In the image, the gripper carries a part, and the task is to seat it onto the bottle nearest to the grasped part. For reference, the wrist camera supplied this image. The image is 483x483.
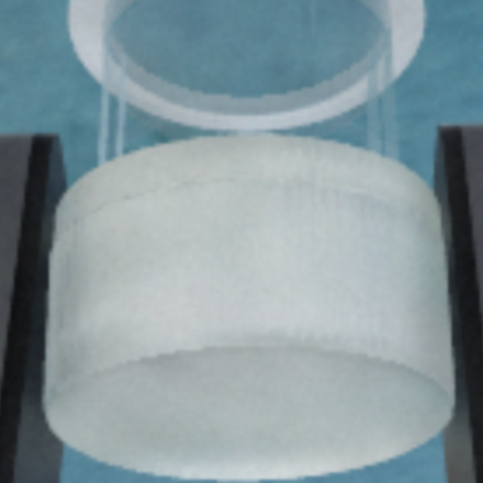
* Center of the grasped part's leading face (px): [248, 218]
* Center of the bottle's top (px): [248, 185]
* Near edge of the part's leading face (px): [248, 132]
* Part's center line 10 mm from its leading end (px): [249, 338]
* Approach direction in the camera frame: [-0.04, -0.74, 0.67]
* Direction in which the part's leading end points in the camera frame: [-0.03, -0.84, 0.53]
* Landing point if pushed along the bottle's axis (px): [248, 172]
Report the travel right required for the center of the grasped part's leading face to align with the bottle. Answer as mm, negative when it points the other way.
0
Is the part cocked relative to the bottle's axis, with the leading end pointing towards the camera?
Yes
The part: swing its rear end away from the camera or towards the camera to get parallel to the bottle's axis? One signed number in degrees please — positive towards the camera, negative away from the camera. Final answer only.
10
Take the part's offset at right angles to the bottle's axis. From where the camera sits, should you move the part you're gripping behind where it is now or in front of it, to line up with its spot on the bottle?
Behind
